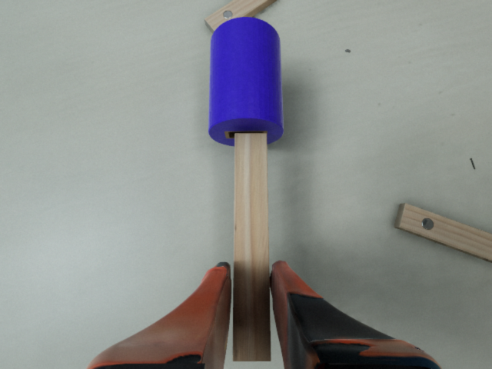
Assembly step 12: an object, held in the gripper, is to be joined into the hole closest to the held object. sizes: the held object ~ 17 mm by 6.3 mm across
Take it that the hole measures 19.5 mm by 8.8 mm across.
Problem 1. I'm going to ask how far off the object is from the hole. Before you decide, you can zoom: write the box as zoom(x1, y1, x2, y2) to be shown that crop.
zoom(180, 110, 340, 270)
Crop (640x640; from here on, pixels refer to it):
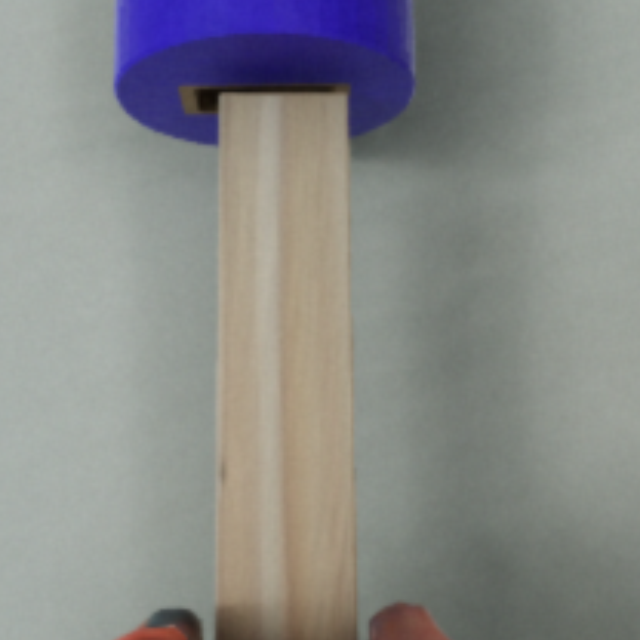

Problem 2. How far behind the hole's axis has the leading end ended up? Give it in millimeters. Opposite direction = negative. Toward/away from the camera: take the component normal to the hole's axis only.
-6.4

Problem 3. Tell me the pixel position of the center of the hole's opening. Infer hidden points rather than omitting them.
(264, 99)

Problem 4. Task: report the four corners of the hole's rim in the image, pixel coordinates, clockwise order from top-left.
(193, 88), (335, 86), (331, 110), (198, 112)

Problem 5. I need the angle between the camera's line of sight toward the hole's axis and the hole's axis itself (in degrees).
68°

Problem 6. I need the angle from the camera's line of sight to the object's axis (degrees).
67°

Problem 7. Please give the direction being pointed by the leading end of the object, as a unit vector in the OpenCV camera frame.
[0.00, -0.98, 0.19]

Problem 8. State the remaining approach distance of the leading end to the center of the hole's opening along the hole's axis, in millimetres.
2.7 mm

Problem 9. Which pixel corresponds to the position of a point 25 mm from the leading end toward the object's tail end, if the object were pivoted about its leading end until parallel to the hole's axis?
(285, 281)

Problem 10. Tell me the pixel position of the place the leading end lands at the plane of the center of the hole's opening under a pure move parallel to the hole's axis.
(283, 81)
